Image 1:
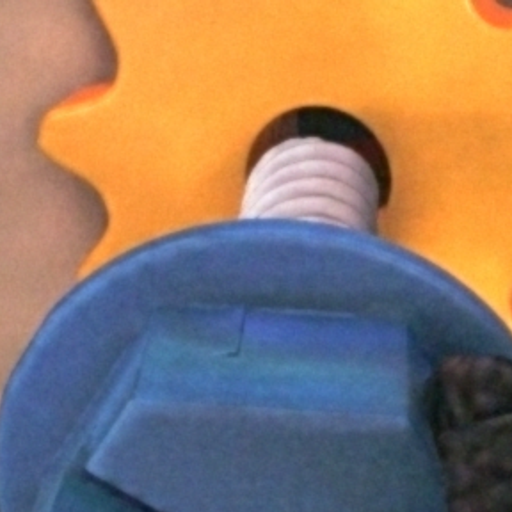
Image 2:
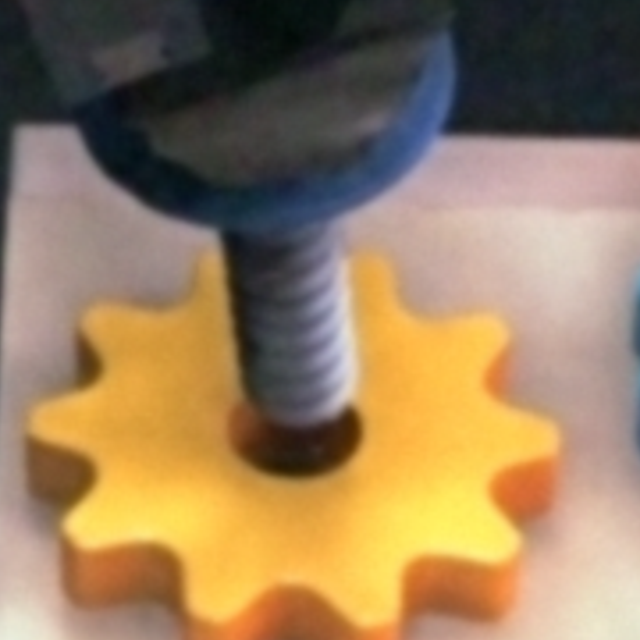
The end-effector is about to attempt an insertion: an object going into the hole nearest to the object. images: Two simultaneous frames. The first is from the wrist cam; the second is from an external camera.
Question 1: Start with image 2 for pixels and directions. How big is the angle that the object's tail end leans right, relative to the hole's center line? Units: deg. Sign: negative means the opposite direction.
-6
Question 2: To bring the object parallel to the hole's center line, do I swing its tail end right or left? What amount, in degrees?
Right, 6°
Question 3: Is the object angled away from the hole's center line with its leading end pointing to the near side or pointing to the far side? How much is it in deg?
Far side, 9°
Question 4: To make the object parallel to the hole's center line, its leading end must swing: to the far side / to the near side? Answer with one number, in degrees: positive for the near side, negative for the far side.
9
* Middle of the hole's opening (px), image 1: [317, 179]
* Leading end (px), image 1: [305, 198]
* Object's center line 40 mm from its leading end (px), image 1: [275, 428]
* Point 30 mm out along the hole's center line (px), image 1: [231, 294]
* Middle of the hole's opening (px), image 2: [294, 428]
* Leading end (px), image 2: [298, 385]
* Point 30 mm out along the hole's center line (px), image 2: [306, 206]
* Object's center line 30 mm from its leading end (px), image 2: [274, 195]
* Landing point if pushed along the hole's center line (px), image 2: [295, 430]
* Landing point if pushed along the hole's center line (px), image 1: [320, 177]
